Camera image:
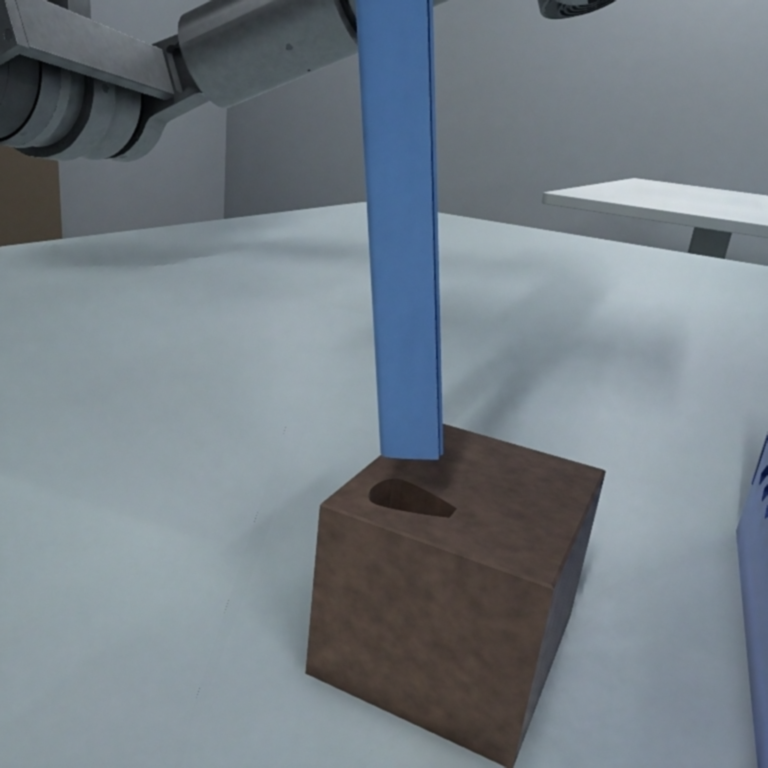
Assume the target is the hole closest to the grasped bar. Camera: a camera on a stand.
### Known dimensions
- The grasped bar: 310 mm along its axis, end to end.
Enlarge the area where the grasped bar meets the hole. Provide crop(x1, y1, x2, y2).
crop(270, 290, 540, 560)
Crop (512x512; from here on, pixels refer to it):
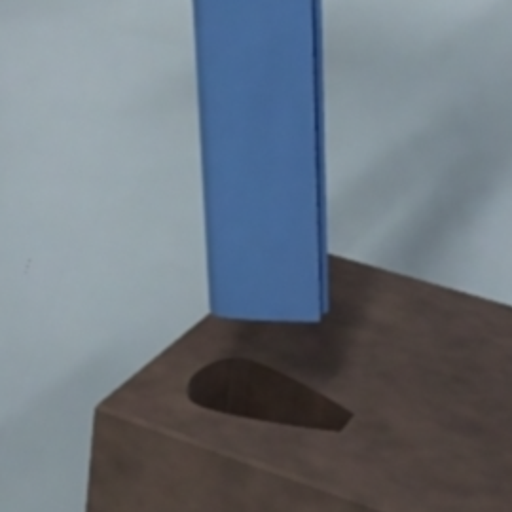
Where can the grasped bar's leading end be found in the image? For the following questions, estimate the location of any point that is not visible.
[267, 307]
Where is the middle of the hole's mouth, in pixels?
[270, 397]
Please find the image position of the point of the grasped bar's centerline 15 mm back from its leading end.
[262, 174]
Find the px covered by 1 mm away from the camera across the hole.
4.6
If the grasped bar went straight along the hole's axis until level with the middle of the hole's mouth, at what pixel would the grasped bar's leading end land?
[257, 388]
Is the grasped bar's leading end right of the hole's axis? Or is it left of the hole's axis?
left
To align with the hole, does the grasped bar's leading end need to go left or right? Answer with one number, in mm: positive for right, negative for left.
+1.5
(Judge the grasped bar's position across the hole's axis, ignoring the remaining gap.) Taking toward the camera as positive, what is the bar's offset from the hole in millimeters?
-1.6 mm
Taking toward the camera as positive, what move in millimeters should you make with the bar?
1.6 mm
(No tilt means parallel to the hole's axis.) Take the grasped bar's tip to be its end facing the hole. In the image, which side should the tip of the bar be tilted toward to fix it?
Left
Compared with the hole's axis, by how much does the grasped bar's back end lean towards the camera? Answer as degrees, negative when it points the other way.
-1
